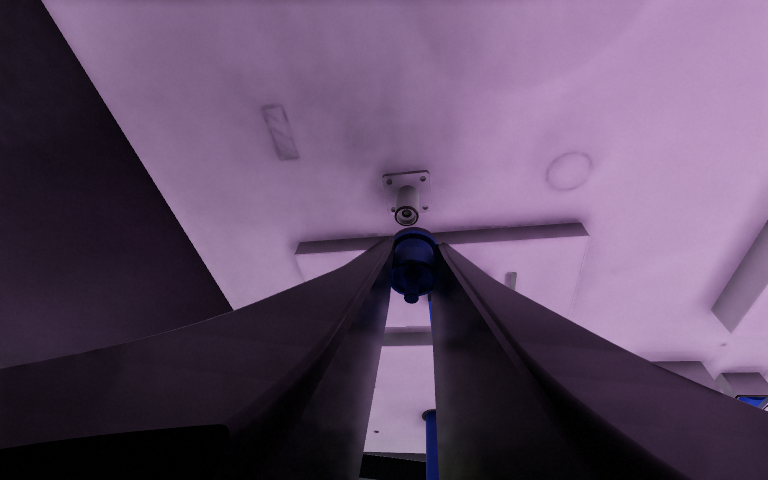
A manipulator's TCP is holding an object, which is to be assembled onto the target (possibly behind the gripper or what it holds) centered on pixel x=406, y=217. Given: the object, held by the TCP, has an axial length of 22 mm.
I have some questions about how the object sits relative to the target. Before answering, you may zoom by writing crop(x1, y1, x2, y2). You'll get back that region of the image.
crop(330, 160, 480, 310)
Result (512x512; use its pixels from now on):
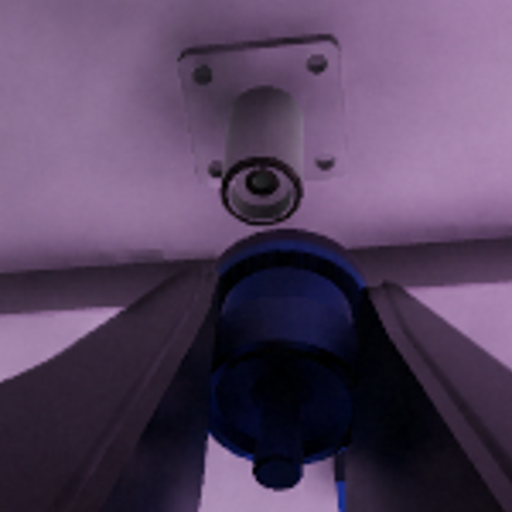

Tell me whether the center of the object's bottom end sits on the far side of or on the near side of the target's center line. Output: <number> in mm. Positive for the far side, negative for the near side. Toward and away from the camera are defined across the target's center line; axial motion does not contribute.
-1.7

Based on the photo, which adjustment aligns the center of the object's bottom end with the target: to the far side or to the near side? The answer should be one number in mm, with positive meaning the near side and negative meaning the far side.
-1.7

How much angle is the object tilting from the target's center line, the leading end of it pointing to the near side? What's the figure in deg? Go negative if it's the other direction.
-2
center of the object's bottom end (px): [287, 292]
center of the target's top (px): [261, 194]
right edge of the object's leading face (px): [370, 297]
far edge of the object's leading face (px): [284, 355]
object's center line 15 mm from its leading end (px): [281, 409]
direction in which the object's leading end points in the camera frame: [0.10, -0.59, 0.80]
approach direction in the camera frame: [0.08, -0.61, 0.78]
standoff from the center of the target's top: 17.7 mm
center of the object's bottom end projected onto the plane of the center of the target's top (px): [289, 181]
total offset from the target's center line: 3.3 mm
